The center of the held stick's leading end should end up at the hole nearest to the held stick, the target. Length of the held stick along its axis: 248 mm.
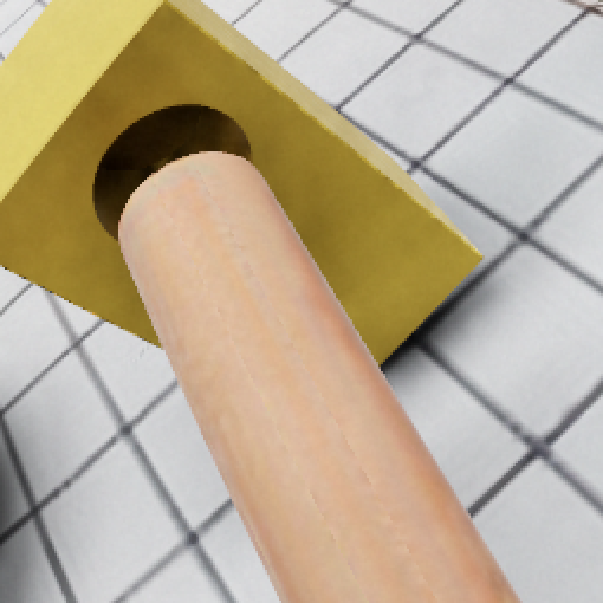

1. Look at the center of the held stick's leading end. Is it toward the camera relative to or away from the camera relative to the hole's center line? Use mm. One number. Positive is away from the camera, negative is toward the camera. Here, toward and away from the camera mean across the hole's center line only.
-6.4
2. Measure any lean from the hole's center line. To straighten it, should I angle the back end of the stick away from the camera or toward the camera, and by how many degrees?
Toward the camera, 13 degrees
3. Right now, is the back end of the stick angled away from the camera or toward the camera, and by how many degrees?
Away from the camera, 13 degrees
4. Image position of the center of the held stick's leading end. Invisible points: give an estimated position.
(185, 204)
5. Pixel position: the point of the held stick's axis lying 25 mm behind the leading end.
(240, 310)
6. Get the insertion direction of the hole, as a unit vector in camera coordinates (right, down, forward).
[-0.37, -0.55, 0.74]
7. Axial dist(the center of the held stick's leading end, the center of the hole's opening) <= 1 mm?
no
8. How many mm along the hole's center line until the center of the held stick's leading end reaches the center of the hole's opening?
18.2 mm
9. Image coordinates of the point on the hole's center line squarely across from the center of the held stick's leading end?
(200, 231)
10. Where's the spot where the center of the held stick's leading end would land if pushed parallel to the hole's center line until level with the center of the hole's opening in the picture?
(160, 155)
